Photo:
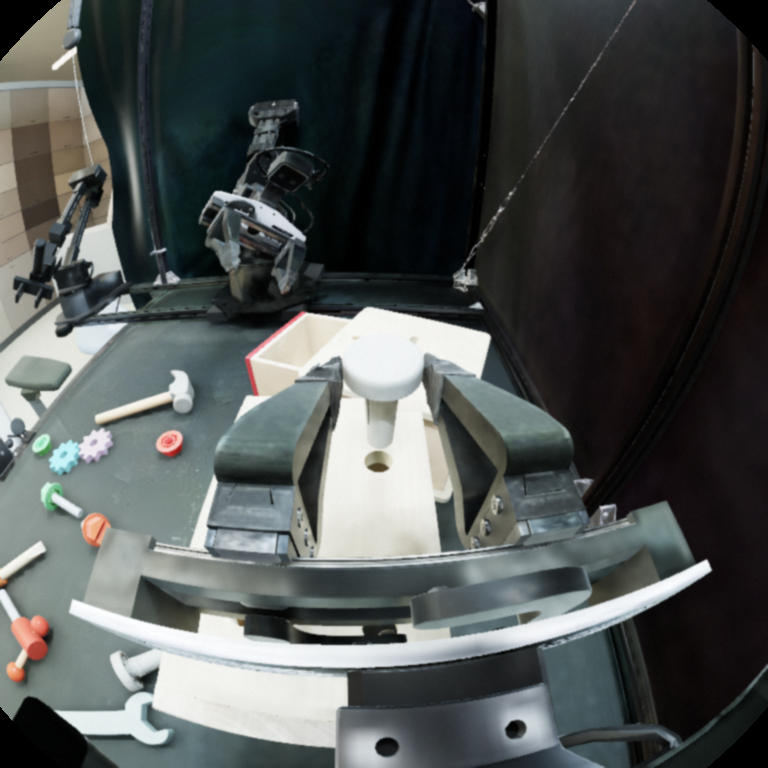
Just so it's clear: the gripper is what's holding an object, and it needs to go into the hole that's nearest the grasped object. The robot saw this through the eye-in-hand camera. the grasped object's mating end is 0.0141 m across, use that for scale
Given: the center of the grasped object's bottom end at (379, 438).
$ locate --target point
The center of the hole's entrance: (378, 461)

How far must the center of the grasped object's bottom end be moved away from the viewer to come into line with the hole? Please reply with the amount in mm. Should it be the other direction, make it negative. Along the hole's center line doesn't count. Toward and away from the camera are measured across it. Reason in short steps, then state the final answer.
Bottom at (379, 438), hole at (378, 461)
Gap along the axis ≈ 23.5 mm
Pushed straight in, it lands at (378, 466)
Its miss has a component of 5.3 px toward the viewer
Scale that way ≈ 1.34 px/mm
Offset = 5.3 / 1.34 = 4.0 mm
Final answer: 4.0

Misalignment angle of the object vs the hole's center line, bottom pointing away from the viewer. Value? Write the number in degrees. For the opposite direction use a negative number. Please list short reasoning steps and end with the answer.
If it were straight, the object would be seen about 43° from end-on
It's seen about 37° from end-on
Its upper end leans 43 - 37 = 6° toward the viewer, so its bottom points away from the viewer
Final answer: 6

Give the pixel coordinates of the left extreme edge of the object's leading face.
(366, 438)

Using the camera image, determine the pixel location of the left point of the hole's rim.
(364, 460)

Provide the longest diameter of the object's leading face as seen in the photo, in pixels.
26

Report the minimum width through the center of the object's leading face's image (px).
21

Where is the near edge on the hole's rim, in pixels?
(378, 472)

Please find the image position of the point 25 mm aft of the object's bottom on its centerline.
(381, 406)

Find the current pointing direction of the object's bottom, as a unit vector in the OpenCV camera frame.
[-0.04, 0.72, 0.69]

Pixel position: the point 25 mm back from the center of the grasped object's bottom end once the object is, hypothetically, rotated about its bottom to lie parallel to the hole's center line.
(381, 402)
